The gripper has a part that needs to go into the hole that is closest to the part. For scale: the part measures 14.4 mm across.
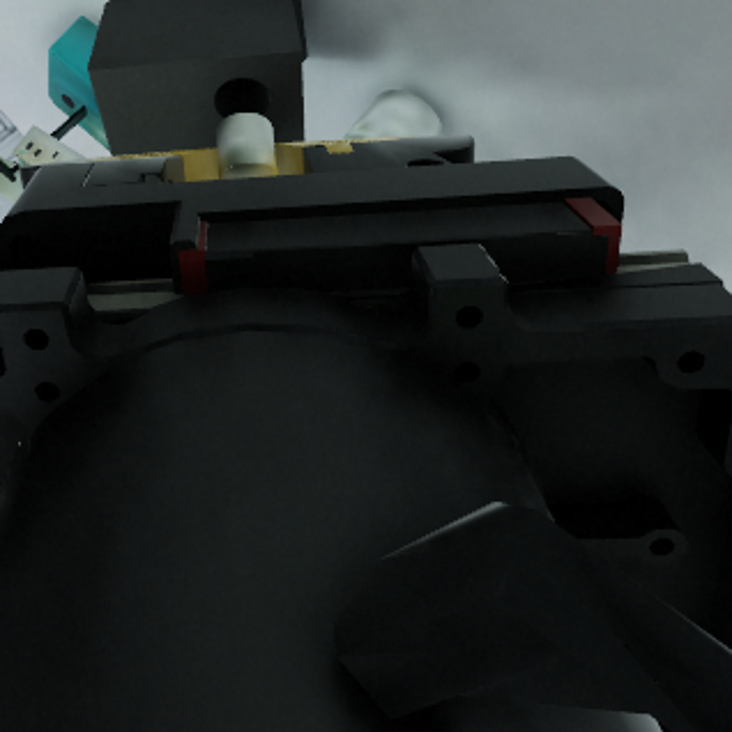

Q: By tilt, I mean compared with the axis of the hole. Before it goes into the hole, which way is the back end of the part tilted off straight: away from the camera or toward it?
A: The back end is tilted 14.2° away from the camera.
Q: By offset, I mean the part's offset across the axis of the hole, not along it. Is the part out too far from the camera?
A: Yes
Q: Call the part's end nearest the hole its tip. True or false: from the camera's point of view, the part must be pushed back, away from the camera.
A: False
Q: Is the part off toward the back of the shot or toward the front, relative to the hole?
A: Toward the back
